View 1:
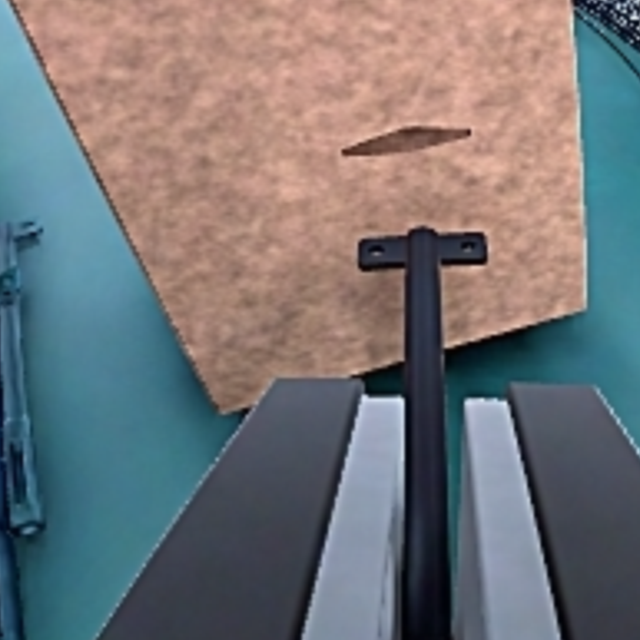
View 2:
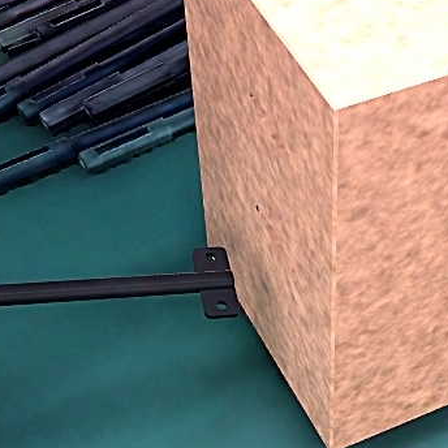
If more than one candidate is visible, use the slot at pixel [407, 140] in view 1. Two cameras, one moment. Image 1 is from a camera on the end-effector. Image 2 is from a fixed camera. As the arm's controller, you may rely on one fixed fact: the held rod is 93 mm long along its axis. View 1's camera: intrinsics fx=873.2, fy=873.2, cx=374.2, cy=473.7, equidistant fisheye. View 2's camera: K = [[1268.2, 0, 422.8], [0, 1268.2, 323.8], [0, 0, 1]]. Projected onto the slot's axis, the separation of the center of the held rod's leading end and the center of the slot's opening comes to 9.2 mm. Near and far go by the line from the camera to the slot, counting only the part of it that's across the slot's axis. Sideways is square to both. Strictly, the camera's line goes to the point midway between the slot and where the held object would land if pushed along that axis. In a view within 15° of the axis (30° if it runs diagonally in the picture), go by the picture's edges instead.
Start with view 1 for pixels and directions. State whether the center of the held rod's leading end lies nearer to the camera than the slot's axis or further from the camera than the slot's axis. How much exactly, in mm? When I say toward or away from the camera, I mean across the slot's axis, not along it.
Further, 10.1 mm
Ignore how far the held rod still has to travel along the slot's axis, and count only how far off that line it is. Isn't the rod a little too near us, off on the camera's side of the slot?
No
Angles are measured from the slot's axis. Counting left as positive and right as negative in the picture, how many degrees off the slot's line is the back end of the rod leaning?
10.1°
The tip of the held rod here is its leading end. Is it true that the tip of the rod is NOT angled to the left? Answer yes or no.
yes
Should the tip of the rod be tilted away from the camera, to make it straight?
No
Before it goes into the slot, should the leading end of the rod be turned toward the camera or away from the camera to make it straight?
toward
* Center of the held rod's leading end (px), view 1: (421, 236)
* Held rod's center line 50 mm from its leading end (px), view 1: (424, 489)
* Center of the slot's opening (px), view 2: (275, 237)
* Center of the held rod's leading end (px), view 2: (233, 280)
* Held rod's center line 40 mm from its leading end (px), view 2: (37, 292)
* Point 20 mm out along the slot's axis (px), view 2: (184, 268)
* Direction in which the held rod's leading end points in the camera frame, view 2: [0.93, -0.08, 0.36]
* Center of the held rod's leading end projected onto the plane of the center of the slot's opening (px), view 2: (272, 266)
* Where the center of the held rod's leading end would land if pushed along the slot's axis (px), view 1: (407, 200)
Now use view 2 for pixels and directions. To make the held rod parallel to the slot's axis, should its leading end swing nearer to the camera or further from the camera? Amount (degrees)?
Further, 0.3°
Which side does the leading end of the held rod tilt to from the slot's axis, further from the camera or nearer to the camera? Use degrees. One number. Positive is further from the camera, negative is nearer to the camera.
-0.3
